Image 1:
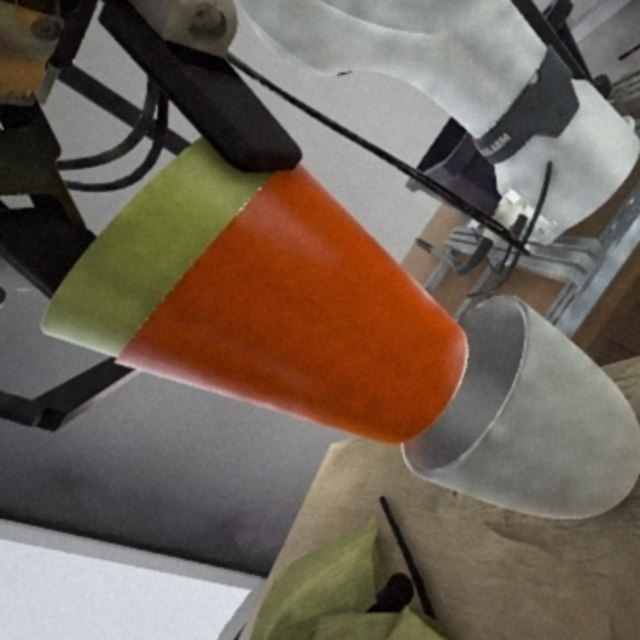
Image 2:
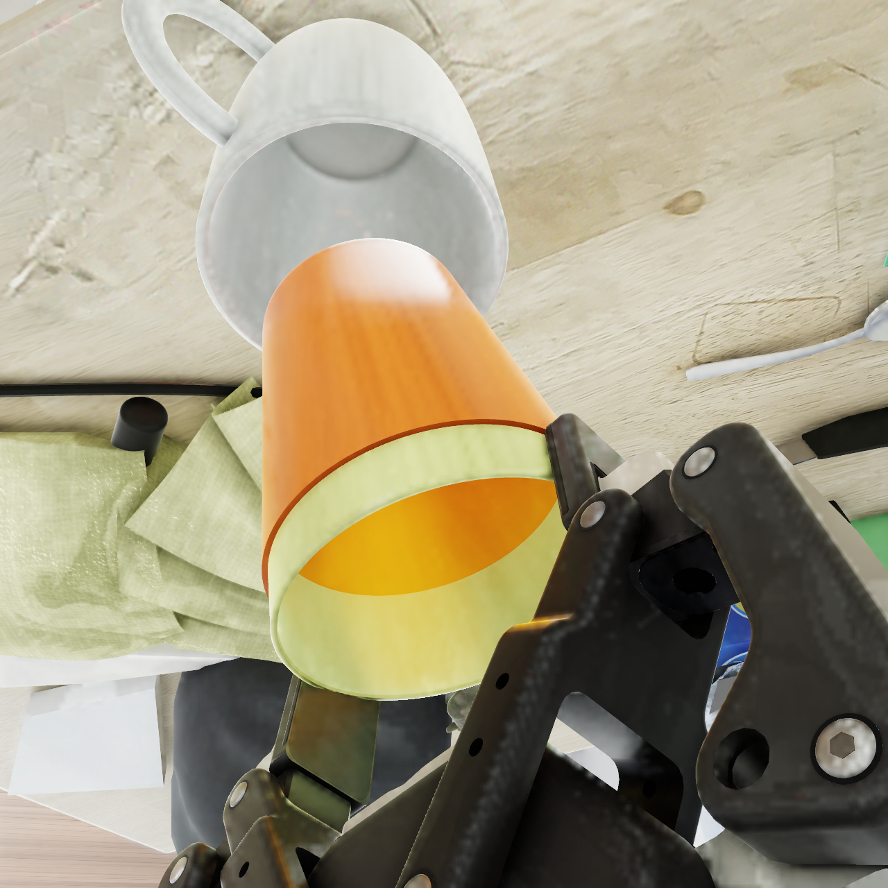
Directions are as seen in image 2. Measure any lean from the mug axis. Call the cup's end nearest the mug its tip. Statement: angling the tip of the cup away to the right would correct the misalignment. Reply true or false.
true

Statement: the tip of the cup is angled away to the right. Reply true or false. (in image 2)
false

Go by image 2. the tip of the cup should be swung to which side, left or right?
right

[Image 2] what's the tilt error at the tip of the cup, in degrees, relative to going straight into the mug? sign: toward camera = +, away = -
-3°

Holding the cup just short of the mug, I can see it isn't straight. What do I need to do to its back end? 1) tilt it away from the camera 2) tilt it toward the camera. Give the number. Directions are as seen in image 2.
1

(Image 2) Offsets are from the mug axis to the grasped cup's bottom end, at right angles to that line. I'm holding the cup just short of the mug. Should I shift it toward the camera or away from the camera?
I should shift it toward the camera.

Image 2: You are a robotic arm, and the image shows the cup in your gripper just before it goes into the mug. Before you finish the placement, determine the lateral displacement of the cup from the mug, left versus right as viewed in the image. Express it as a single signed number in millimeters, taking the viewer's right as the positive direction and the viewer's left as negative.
+1.9 mm

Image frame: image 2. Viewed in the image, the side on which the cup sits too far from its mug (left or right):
Right
